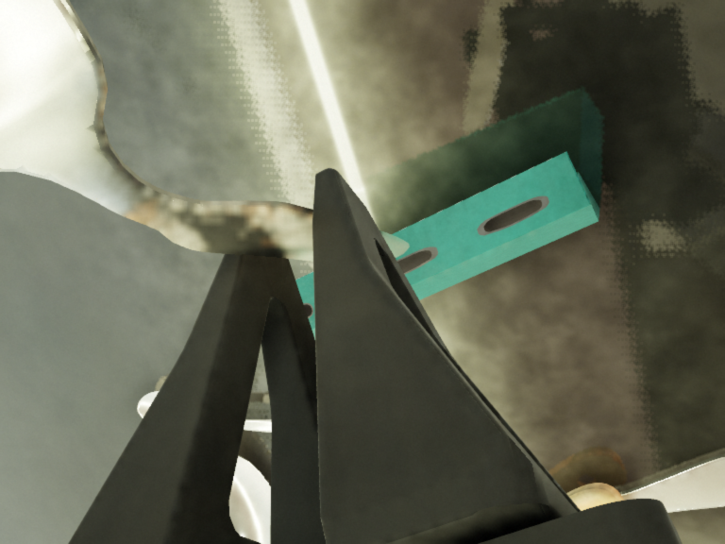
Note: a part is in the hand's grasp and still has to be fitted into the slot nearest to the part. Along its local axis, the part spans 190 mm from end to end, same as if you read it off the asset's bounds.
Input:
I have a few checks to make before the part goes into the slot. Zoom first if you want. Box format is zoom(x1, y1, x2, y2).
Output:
zoom(370, 210, 480, 320)
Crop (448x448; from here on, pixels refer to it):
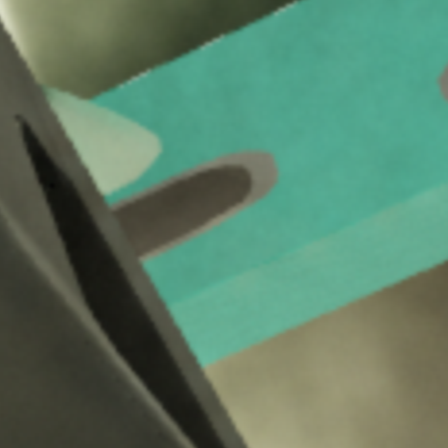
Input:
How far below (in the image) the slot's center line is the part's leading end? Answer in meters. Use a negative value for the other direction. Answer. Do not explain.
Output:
-0.0018
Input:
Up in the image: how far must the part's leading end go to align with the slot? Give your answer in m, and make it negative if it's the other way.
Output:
-0.0018
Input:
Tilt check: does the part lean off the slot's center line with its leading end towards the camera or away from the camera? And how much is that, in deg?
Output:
0°
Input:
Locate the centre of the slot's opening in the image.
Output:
[142, 226]
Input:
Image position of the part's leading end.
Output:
[100, 188]
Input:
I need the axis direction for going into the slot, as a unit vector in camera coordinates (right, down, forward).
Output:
[0.34, 0.05, 0.94]
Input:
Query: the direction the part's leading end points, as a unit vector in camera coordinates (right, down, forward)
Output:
[0.33, 0.05, 0.94]
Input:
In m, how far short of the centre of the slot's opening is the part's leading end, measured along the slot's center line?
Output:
0.0100 m
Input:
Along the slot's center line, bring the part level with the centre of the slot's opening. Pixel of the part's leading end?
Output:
[146, 199]
